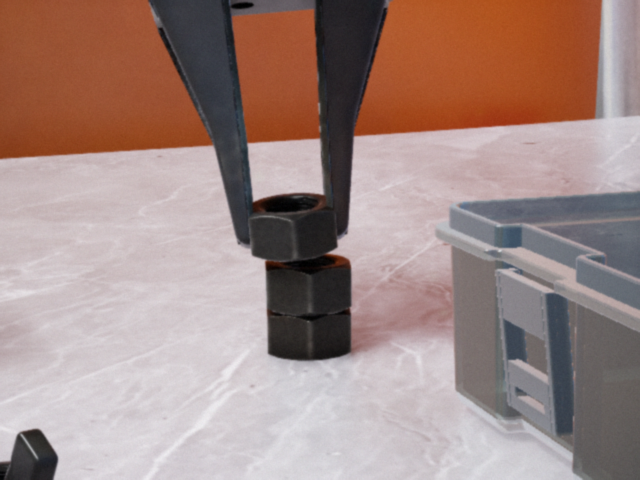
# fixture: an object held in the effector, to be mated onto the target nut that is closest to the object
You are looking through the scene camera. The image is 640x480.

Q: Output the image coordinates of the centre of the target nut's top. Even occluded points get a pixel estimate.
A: [307, 260]

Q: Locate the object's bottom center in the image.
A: [294, 249]

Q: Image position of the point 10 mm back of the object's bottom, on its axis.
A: [290, 214]

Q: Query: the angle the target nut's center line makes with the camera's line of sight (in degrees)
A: 78.5

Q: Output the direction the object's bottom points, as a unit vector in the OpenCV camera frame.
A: [0.08, 0.96, 0.28]

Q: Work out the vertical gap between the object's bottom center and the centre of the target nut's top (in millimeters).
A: 4

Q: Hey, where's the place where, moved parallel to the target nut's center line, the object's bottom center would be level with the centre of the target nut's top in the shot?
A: [294, 263]

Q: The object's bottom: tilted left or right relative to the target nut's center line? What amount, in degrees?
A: 4.1° right

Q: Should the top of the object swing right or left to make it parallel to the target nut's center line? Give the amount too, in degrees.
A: 4.1° right

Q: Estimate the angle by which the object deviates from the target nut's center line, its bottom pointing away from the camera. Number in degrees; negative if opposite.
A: 5.6

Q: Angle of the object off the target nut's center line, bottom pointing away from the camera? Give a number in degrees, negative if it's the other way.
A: 5.6

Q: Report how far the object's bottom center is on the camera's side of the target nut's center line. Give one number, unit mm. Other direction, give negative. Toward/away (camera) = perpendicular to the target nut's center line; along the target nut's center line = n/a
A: 4

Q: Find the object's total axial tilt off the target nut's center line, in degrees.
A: 6.9
